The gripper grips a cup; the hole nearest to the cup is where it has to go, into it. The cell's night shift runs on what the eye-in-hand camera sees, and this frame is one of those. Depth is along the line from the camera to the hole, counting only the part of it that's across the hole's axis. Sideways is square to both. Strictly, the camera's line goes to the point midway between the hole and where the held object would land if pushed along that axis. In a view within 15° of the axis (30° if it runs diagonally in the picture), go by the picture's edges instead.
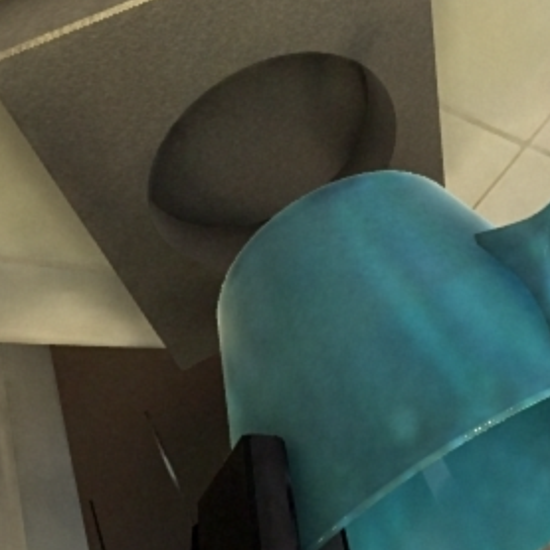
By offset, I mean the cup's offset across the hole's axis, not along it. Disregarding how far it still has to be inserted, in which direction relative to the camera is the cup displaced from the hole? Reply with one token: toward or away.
away
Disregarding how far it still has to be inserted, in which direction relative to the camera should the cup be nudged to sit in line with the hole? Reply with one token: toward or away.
toward
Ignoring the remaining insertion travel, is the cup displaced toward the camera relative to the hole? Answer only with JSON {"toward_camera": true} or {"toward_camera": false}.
{"toward_camera": false}
